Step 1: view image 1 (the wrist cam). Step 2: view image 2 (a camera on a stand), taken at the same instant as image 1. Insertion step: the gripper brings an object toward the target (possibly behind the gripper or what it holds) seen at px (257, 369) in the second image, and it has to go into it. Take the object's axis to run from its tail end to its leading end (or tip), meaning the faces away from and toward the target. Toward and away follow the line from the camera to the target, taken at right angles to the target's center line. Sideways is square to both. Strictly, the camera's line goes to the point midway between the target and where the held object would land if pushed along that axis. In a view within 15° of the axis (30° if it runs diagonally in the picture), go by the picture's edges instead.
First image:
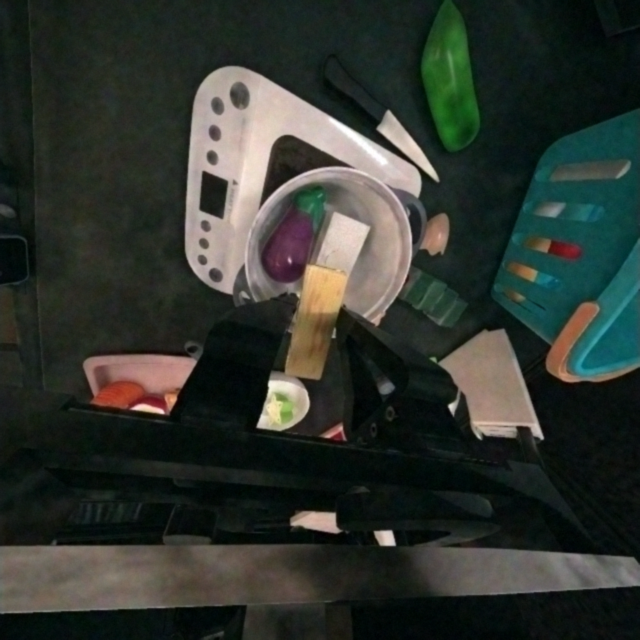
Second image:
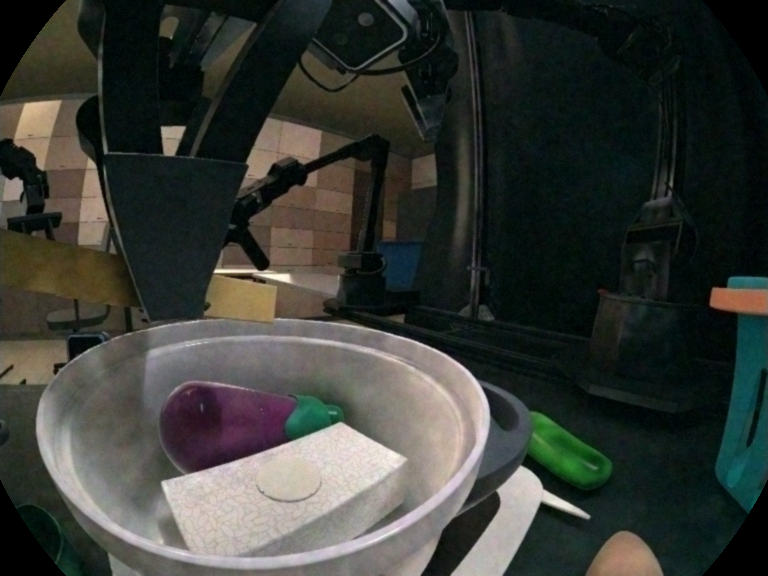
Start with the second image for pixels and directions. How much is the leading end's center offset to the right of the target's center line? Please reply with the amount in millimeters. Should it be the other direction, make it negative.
-34
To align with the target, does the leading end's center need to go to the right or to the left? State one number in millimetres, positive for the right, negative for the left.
34
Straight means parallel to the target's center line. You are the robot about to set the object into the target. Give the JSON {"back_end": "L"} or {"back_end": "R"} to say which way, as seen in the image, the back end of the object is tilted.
{"back_end": "R"}
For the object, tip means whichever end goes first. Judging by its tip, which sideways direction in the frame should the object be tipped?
Right
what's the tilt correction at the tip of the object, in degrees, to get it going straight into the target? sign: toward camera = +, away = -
-10°
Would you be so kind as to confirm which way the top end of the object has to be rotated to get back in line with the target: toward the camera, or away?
Toward
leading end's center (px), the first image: [313, 322]
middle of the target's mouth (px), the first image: [333, 270]
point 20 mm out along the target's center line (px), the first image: [341, 281]
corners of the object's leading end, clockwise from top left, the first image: [307, 262], [345, 271], [318, 372], [284, 368]
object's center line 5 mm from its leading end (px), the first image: [314, 325]
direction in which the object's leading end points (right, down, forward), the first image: [-0.12, -0.32, 0.94]
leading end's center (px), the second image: [122, 305]
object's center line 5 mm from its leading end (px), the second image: [125, 283]
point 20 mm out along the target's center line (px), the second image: [255, 294]
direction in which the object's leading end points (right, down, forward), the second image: [-0.07, 0.99, -0.13]
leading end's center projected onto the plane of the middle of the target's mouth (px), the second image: [132, 381]
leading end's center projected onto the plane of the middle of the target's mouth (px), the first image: [309, 309]
